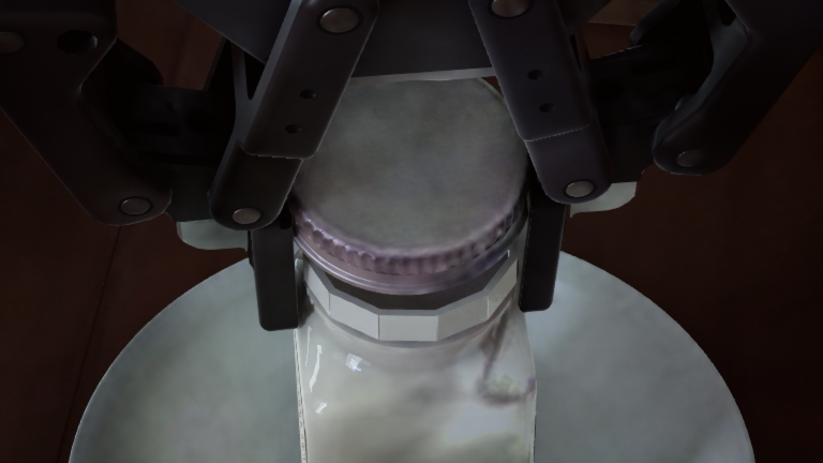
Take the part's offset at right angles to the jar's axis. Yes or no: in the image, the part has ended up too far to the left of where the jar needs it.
Yes
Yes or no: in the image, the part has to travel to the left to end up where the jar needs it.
No
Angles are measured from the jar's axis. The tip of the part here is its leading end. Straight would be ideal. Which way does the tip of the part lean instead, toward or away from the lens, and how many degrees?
Away from the lens, 10°
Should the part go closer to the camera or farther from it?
Closer
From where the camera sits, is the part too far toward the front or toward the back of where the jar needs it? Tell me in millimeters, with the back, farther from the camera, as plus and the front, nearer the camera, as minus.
+2.1 mm
